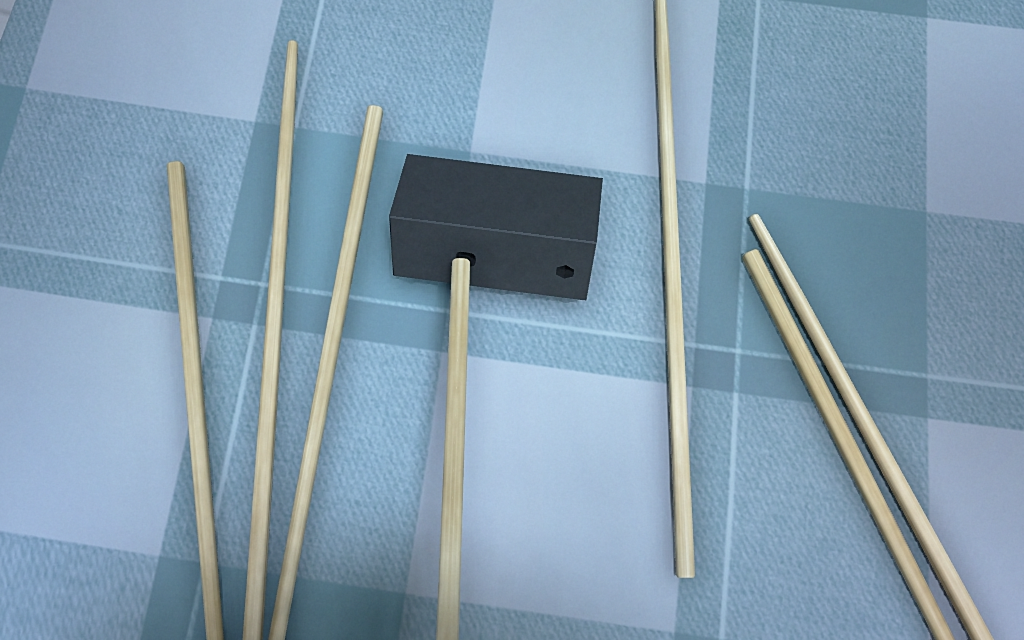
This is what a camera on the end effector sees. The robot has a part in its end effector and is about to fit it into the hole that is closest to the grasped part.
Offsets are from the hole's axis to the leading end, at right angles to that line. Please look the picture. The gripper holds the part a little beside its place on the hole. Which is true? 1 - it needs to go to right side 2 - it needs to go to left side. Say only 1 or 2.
1

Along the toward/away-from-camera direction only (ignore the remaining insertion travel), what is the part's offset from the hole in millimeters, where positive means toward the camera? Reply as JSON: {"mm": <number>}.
{"mm": 6.3}

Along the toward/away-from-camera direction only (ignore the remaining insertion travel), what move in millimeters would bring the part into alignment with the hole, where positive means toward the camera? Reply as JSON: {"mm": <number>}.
{"mm": -6.3}

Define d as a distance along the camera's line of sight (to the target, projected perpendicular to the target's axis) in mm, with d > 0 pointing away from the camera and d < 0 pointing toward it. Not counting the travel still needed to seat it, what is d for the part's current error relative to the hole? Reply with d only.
-6.3

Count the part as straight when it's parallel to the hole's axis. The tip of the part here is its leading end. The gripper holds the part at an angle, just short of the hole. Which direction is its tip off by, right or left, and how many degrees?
Left, 7 degrees
